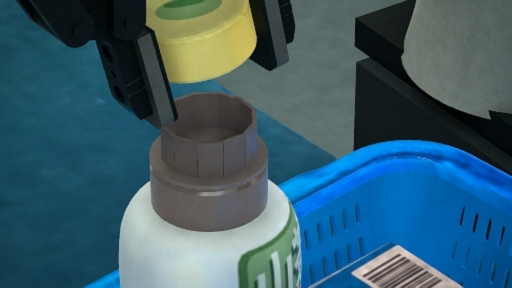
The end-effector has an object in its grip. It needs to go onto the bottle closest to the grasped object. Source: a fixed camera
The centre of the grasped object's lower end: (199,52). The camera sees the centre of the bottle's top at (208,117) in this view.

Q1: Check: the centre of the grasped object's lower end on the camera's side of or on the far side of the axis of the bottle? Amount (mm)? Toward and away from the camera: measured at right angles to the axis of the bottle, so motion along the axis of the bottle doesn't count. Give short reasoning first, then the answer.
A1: Lower end at (199,52), bottle at (208,117)
Gap along the axis ≈ 27.3 mm
Pushed straight on, it lands at (200,120)
Its miss has a component of 3.0 px towards the camera
Scale that way ≈ 1.54 px/mm
Offset = 3.0 / 1.54 = 1.9 mm
So: camera's side, 1.9 mm
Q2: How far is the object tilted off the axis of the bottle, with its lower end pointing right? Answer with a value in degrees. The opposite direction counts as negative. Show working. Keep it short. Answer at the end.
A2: Lower end at (199,52)
10 mm back along its center line: (193,27)
If it were straight, that would be at (199,26)
The difference has a component of 5.6 px left
At about 2.97 px/mm, that's 5.6 / 2.97 = 1.9 mm
Its tail end leans asin(1.9 / 10) = 11° that way, so its lower end points right
So: +11
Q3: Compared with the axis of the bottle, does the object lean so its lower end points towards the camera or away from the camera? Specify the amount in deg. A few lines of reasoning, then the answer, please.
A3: If it were straight, the object would be seen about 60° from end-on
It's seen about 60° from end-on
Its tail end leans 60 - 60 = 0°
So: 0 degrees
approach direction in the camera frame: [0.00, 0.84, 0.54]
